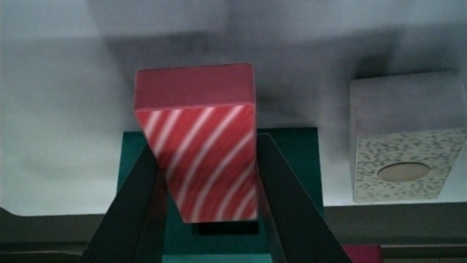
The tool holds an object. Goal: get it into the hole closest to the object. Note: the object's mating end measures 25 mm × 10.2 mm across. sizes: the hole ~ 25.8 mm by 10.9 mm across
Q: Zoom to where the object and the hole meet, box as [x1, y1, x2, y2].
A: [110, 3, 370, 263]
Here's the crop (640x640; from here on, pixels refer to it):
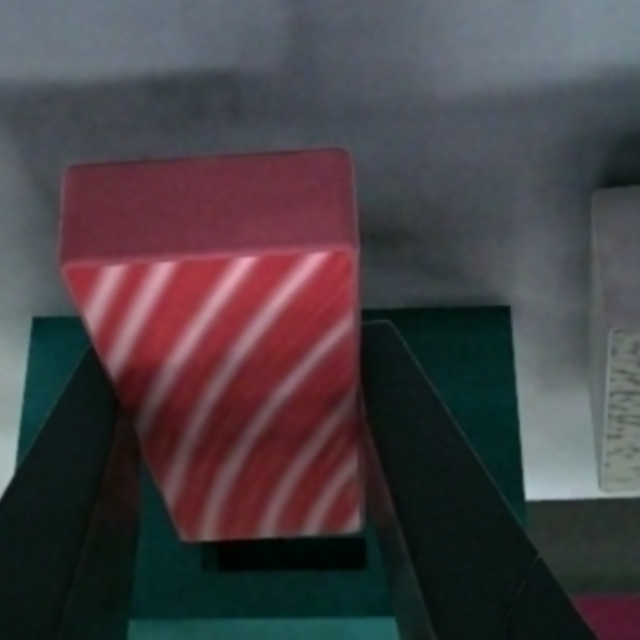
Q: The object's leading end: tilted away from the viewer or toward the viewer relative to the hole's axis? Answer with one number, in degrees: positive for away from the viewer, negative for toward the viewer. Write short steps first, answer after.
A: Leading end at (271, 503)
50 mm back along its center line: (235, 338)
If it were straight, that would be at (227, 347)
The difference has a component of 6.6 px away from the viewer
At about 8.86 px/mm, that's 6.6 / 8.86 = 0.7 mm
Its tail end leans asin(0.7 / 50) = 1° that way, so its leading end points toward the viewer
=> -1
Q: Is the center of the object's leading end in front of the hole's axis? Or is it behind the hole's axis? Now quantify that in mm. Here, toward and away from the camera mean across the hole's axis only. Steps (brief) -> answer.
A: Leading end at (271, 503), hole at (283, 536)
Gap along the axis ≈ 26.3 mm
Pushed straight in, it lands at (286, 555)
Its miss has a component of 19.7 px toward the viewer
Scale that way ≈ 6.22 px/mm
Offset = 19.7 / 6.22 = 3.2 mm
=> In front, 3.2 mm
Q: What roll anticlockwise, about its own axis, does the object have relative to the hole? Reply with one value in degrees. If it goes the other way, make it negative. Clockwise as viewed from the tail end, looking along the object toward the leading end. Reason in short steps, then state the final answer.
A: Across its leading end, its midline runs from (180, 508) to (362, 497)
Matched to the hole, that would run from (180, 503) to (363, 502)
So it's rolled about 3° anticlockwise
=> 3
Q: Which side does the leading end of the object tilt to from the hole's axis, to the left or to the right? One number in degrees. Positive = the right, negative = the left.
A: -1
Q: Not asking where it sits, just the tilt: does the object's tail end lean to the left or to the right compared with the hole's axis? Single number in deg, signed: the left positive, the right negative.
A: -1
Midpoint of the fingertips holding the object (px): (258, 345)
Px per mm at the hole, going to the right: 6.4
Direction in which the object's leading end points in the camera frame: [0.05, 0.47, 0.88]
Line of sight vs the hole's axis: 17 deg
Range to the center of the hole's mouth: 19.8 cm
